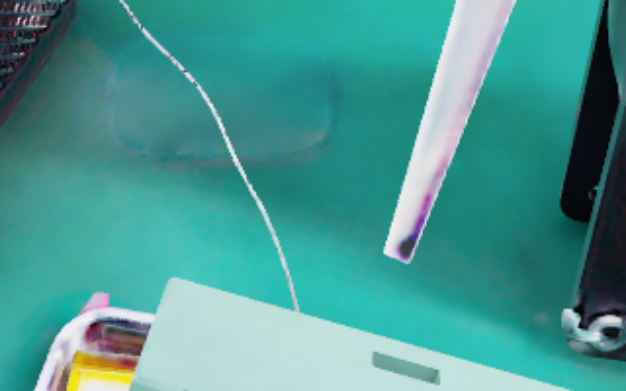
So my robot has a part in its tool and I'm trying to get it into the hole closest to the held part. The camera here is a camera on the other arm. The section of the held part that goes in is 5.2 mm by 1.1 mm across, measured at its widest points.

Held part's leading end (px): [396, 257]
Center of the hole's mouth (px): [406, 368]
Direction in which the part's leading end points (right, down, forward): [-0.27, 0.93, 0.26]
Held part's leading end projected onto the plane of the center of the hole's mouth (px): [360, 370]

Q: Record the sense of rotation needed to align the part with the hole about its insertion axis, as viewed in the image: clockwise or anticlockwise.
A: anticlockwise

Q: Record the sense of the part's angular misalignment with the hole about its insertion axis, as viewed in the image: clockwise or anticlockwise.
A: clockwise

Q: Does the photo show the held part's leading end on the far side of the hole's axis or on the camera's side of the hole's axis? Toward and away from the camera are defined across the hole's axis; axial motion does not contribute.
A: Camera's side

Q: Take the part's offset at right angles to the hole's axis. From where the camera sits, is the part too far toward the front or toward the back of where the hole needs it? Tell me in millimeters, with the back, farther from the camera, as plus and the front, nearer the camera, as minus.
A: -3.7 mm
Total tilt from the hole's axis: 2°
